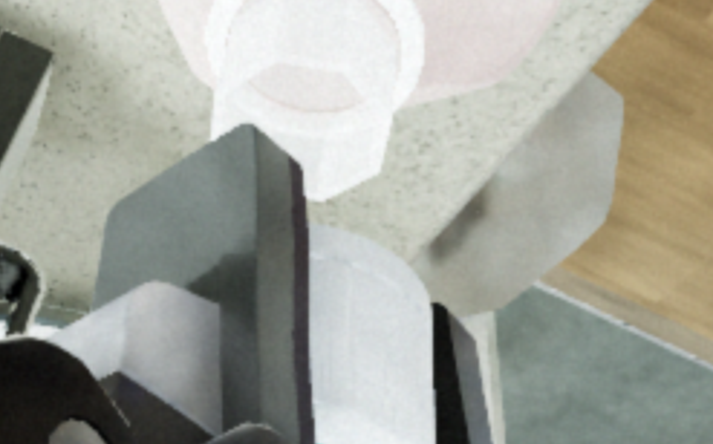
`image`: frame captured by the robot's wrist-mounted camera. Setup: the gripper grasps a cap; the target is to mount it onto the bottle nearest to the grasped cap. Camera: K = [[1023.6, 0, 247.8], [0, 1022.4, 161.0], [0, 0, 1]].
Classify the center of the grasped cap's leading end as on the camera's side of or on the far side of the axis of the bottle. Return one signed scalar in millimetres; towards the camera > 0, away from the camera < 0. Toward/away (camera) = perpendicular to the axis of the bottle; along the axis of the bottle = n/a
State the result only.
-3.5
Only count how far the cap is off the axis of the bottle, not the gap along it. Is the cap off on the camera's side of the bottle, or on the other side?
the other side
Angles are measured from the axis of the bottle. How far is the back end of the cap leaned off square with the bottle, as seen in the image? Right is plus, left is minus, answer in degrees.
2°
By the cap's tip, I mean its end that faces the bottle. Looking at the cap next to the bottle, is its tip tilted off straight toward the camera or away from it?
Its tip is tilted off toward the camera.
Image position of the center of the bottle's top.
[298, 131]
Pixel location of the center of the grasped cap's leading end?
[291, 312]
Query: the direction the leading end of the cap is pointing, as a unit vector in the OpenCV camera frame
[0.10, -0.70, 0.71]
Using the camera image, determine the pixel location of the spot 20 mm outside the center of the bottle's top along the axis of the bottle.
[283, 233]
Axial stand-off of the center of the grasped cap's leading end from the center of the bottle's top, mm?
29.0 mm
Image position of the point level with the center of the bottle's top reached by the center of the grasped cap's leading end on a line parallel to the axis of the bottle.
[311, 154]
